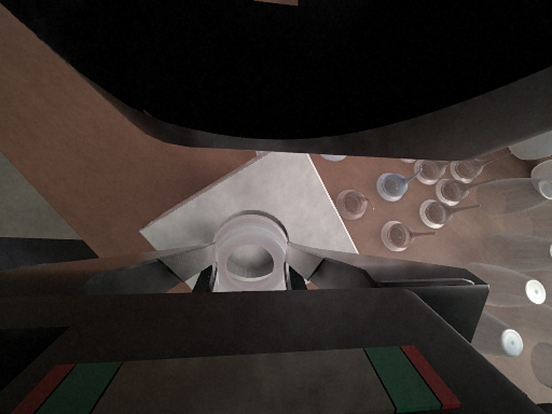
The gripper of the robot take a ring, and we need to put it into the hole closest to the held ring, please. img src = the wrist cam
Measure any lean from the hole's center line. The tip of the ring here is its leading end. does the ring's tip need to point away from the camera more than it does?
no
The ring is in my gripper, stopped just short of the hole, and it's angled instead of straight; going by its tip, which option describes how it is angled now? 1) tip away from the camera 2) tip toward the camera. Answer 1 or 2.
1
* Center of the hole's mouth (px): (252, 245)
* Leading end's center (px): (251, 250)
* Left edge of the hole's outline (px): (213, 243)
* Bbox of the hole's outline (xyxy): [213, 209, 289, 278]
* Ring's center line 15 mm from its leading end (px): (250, 263)
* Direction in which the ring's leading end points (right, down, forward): [-0.10, -0.23, 0.97]
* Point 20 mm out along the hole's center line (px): (250, 264)
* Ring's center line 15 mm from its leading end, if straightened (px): (250, 265)
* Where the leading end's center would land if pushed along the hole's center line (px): (251, 245)
